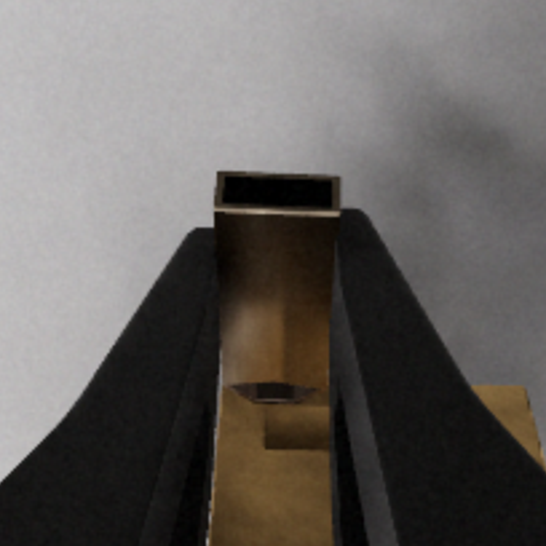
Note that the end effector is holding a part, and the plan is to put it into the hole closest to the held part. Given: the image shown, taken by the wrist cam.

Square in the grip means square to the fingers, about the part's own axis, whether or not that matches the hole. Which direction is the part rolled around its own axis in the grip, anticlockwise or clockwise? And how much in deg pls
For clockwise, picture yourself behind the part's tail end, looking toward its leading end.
1° clockwise
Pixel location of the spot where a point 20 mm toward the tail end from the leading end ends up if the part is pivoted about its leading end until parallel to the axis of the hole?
[279, 239]
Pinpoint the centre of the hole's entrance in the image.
[322, 427]
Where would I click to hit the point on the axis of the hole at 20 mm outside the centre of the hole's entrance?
[329, 281]
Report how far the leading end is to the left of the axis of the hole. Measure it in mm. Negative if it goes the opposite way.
5.6
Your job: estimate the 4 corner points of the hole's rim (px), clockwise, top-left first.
[264, 404], [379, 407], [383, 452], [263, 449]
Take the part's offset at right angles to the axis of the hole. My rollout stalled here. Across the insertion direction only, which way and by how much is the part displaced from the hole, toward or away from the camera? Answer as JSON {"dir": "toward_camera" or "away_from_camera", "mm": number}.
{"dir": "away_from_camera", "mm": 3.2}
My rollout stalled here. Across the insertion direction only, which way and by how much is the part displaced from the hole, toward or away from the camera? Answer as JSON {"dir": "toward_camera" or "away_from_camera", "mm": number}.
{"dir": "away_from_camera", "mm": 3.2}
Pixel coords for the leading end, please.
[275, 385]
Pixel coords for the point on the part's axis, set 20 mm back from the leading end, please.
[276, 291]
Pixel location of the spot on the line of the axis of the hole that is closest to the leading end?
[323, 410]
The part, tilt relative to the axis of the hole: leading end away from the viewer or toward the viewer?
Away
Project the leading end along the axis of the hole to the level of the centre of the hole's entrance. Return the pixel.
[274, 401]
